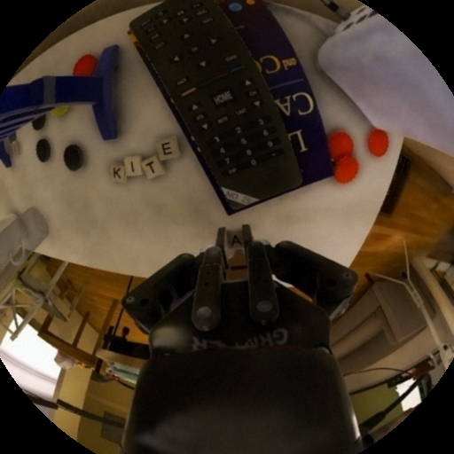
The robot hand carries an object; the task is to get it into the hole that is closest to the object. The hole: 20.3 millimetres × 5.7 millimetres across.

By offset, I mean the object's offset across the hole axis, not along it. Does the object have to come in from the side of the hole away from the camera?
No

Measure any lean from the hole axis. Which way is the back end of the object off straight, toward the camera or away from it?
Away from the camera, by 7°.
